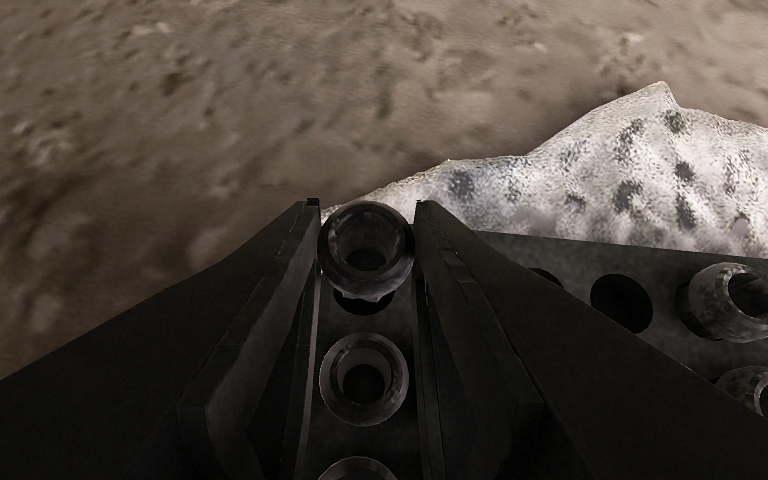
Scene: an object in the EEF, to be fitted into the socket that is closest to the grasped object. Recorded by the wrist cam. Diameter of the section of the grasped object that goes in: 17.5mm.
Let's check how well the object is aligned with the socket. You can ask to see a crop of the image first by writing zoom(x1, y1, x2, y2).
zoom(270, 140, 450, 320)
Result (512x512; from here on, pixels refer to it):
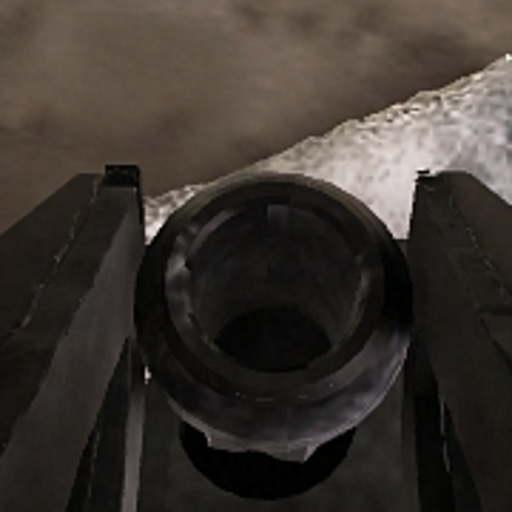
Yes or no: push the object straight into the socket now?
No. Swing the object's tail end 6 degrees further from the camera, pivoting on its bottom. Then guide it straight in.
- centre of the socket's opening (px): (266, 411)
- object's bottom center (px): (270, 377)
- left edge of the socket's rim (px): (175, 406)
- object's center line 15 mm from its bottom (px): (273, 333)
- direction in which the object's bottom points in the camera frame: [-0.05, 0.32, 0.95]
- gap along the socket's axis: 9.7 mm
